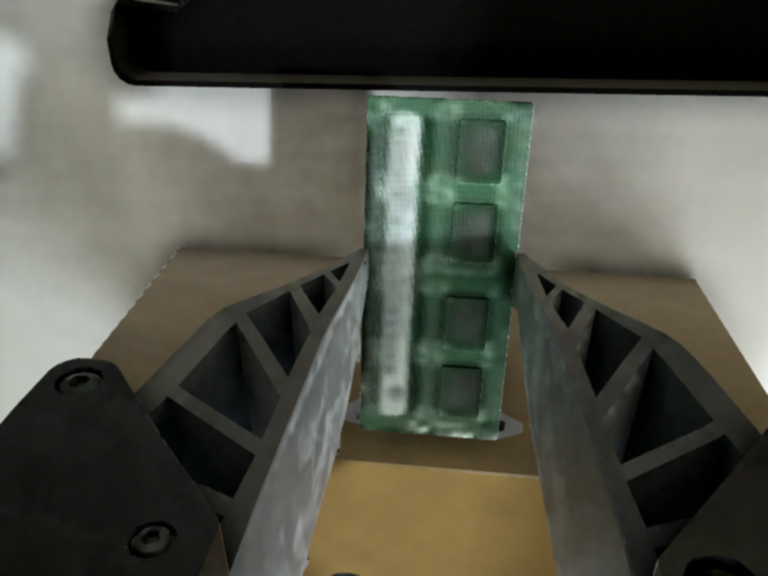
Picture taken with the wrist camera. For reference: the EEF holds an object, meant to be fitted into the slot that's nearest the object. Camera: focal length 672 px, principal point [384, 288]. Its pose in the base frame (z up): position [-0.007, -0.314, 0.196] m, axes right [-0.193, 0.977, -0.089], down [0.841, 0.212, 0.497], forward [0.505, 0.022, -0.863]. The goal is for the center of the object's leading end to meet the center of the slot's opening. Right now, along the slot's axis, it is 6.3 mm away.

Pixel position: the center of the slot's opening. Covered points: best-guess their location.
[429, 418]
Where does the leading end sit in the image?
[428, 433]
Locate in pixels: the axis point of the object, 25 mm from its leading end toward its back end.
[435, 322]
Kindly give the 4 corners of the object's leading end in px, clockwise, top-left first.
[360, 427], [496, 438], [497, 440], [359, 429]
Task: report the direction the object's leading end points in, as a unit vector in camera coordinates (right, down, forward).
[-0.03, 0.93, 0.36]
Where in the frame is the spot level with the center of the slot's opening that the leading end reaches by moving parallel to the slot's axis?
[426, 456]
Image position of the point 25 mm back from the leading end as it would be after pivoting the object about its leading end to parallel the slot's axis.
[435, 333]
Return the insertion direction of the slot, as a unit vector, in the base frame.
[0.98, 0.17, 0.00]
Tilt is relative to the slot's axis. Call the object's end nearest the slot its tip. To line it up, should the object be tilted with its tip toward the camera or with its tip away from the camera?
Tilt it 9° with its tip away from the camera.
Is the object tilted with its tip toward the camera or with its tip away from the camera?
It's tilted 9° with its tip toward the camera.
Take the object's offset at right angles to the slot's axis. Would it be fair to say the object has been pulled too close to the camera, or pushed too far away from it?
pulled
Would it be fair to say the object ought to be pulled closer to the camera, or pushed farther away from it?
pushed
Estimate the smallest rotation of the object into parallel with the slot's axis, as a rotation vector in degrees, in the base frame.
[-2, 9, 0]
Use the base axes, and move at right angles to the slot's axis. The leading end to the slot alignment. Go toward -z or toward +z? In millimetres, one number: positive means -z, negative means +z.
12.2
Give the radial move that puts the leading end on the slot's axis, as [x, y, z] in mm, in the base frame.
[0.0, 0.3, -12.2]
